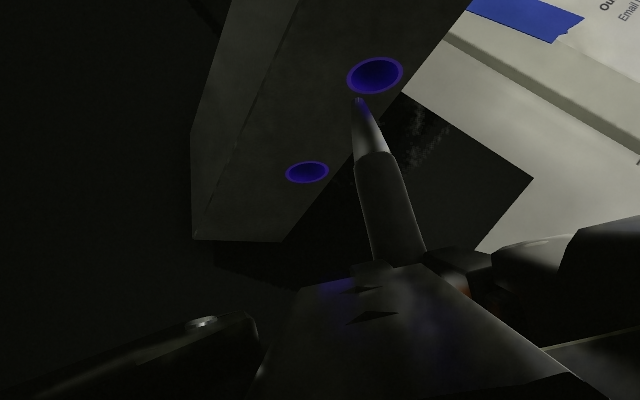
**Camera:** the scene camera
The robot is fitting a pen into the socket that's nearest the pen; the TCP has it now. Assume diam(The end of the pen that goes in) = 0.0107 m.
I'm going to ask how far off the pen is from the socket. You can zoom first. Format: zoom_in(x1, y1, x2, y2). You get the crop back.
zoom_in(220, 40, 430, 250)
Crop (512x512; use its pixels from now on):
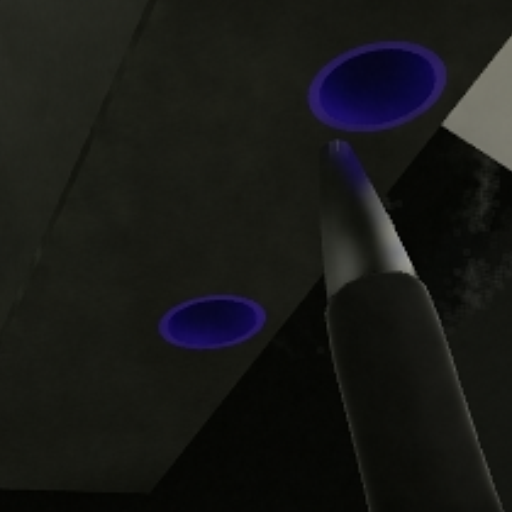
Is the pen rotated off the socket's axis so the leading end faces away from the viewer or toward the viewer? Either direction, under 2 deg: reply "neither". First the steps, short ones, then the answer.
Leading end at [334, 151]
30 mm back along its center line: [402, 397]
If it were straight, that would be at [383, 413]
The difference has a component of 10.1 px toward the viewer
At about 4.49 px/mm, that's 10.1 / 4.49 = 2.2 mm
Its tail end leans asin(2.2 / 30) = 4° that way, so its leading end points away from the viewer
Final answer: away
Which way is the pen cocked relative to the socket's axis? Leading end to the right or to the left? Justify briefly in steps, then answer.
Leading end at [334, 151]
30 mm back along its center line: [402, 397]
If it were straight, that would be at [383, 413]
The difference has a component of 22.3 px to the right
At about 10.91 px/mm, that's 22.3 / 10.91 = 2.0 mm
Its tail end leans asin(2.0 / 30) = 4° that way, so its leading end points to the left
Final answer: left
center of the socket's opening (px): [377, 88]
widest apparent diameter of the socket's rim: 119 px
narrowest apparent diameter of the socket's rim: 72 px
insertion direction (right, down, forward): [-0.12, -0.89, 0.44]
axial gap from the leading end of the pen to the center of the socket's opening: 6.6 mm
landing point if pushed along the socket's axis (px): [324, 100]
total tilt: 6 deg
